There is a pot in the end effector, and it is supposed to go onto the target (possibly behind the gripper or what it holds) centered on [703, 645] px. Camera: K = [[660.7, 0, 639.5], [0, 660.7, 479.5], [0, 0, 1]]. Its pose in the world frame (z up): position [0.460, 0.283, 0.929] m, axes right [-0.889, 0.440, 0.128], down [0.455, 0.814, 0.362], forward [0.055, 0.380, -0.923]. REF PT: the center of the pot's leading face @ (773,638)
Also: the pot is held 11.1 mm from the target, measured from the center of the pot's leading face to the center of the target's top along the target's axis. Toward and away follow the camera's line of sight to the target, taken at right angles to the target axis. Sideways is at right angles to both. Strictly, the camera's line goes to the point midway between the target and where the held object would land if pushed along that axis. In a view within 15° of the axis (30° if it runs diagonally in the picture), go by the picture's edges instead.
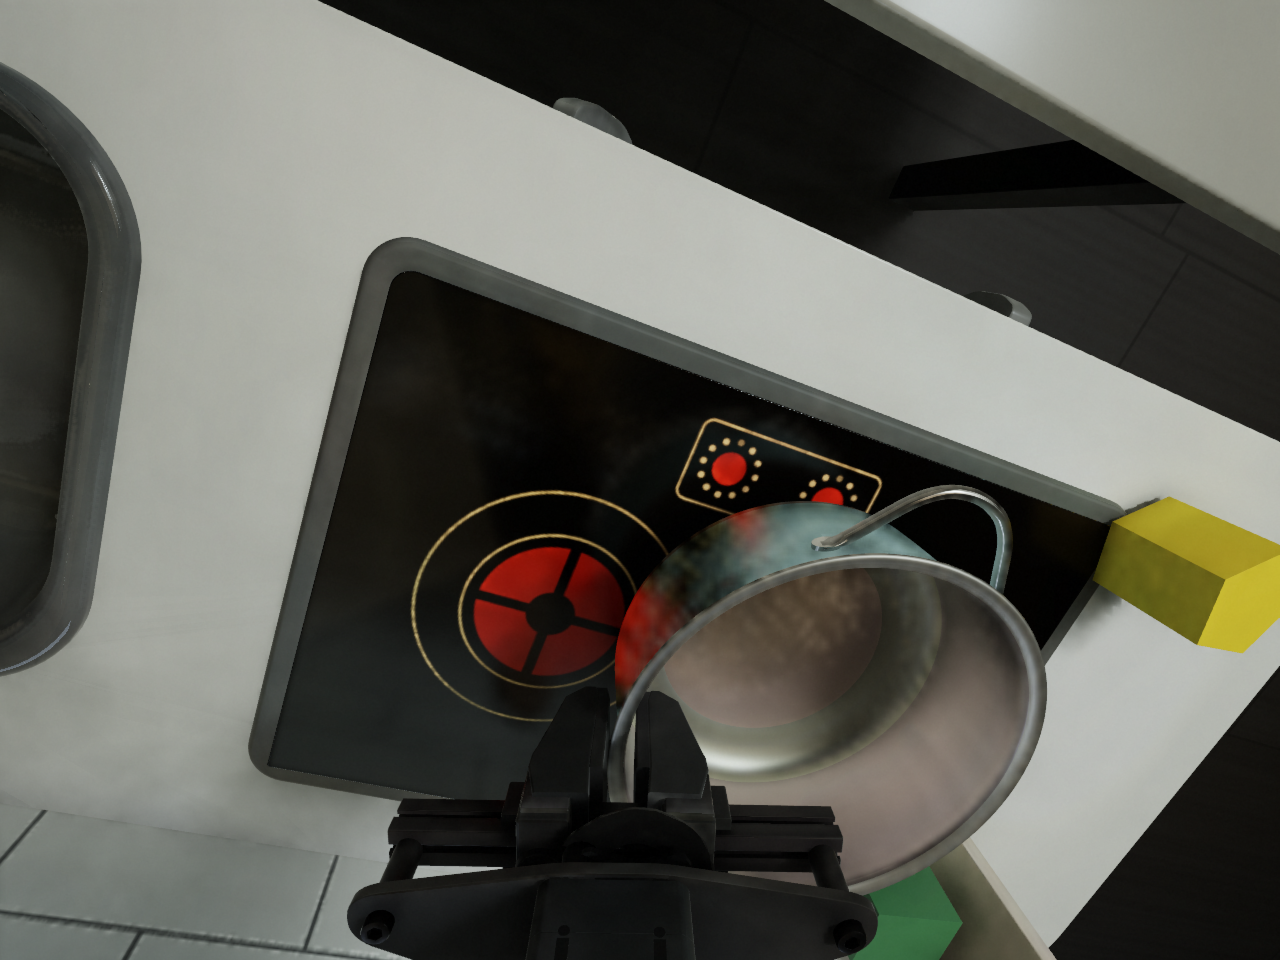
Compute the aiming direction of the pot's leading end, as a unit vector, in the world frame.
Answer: [-0.01, -0.01, -1.00]
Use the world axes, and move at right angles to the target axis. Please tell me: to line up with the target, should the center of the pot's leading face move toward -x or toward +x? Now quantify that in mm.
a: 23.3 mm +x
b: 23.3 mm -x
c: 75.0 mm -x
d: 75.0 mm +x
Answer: a
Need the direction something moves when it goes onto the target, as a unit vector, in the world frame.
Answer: [0.00, 0.00, -1.00]
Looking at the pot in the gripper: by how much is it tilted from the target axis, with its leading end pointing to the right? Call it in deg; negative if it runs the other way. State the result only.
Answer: 1
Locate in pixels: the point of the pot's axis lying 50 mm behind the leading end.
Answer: (828,746)
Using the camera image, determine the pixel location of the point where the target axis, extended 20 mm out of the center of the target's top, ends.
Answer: (716,681)
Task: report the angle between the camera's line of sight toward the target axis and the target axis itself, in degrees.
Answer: 38°
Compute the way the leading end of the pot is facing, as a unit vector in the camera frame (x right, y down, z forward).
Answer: [-0.12, -0.38, 0.92]
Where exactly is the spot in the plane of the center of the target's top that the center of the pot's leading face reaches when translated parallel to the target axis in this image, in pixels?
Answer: (763,619)
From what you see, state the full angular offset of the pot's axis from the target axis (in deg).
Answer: 1°
